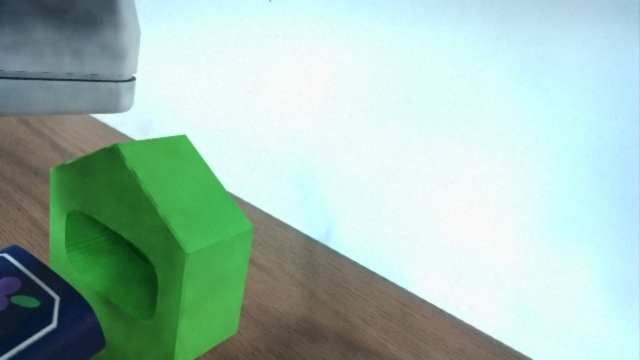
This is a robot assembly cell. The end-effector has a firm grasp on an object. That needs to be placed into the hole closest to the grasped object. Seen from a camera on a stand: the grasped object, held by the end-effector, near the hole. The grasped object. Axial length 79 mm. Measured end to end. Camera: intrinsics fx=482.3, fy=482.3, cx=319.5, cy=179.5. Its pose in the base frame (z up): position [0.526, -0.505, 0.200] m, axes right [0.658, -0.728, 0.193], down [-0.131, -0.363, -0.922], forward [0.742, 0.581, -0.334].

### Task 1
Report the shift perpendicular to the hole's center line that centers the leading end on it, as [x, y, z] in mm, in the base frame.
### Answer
[0.4, -3.1, 6.3]

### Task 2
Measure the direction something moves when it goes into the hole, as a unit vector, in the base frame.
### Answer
[0.99, 0.13, 0.00]

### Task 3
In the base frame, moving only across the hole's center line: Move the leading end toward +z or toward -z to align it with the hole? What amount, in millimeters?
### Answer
+z, 6.3 mm

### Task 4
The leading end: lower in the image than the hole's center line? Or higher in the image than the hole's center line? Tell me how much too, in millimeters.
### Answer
Lower, 3.2 mm

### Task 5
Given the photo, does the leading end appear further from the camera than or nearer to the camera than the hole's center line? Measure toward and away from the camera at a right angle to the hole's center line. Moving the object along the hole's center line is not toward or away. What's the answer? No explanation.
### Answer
Further

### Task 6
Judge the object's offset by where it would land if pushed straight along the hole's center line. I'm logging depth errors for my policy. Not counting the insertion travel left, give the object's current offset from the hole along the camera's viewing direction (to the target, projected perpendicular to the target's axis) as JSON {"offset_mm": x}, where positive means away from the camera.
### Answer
{"offset_mm": 6.3}

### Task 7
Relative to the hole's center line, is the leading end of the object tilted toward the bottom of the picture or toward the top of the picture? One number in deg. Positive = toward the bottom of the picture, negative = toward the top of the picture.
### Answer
-13

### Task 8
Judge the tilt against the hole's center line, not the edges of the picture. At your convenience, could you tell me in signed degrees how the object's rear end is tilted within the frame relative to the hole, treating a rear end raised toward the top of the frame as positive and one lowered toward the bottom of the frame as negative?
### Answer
-13°

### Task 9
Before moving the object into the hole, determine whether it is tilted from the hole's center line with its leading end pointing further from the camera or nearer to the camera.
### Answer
Nearer

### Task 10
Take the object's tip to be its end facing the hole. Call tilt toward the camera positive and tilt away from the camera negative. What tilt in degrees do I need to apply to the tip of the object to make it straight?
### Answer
-10°

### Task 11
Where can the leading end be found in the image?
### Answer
x=58, y=293

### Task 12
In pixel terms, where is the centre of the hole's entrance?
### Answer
x=107, y=263

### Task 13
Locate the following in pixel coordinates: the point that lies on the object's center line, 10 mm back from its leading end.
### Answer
x=19, y=317

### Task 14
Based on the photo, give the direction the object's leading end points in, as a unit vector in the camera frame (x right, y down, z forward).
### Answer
[0.59, -0.43, 0.69]

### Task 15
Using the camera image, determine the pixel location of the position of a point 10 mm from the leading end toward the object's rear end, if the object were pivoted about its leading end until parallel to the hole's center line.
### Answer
x=17, y=308

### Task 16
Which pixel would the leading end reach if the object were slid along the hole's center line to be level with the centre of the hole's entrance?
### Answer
x=99, y=278
